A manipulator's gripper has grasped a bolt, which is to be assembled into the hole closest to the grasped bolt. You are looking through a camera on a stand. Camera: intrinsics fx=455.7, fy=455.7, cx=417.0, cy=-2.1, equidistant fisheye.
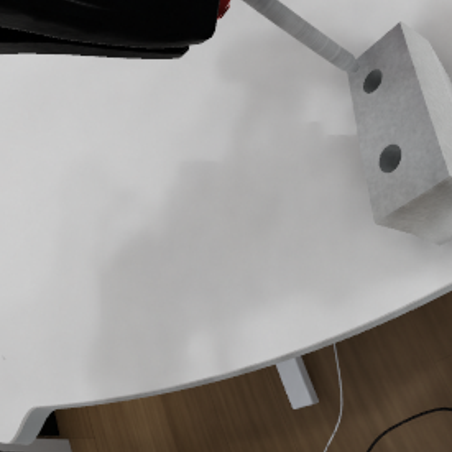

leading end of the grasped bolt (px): (356, 69)
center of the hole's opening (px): (372, 81)
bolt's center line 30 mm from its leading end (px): (279, 14)
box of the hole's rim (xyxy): [363, 69, 382, 93]
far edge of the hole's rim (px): (366, 77)
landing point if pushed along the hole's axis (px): (370, 77)
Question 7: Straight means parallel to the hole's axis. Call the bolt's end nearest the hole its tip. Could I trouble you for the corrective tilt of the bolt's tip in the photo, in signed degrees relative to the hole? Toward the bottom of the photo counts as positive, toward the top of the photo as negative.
-3°
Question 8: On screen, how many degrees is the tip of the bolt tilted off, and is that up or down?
3°, down
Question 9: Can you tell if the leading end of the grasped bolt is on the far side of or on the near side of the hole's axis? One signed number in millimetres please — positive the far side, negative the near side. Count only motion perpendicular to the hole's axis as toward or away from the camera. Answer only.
1.9
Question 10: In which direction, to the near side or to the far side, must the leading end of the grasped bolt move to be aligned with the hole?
near side
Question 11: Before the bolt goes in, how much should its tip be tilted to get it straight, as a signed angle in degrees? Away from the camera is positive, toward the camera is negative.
+4°
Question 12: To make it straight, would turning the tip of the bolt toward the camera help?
No
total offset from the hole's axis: 2.1 mm
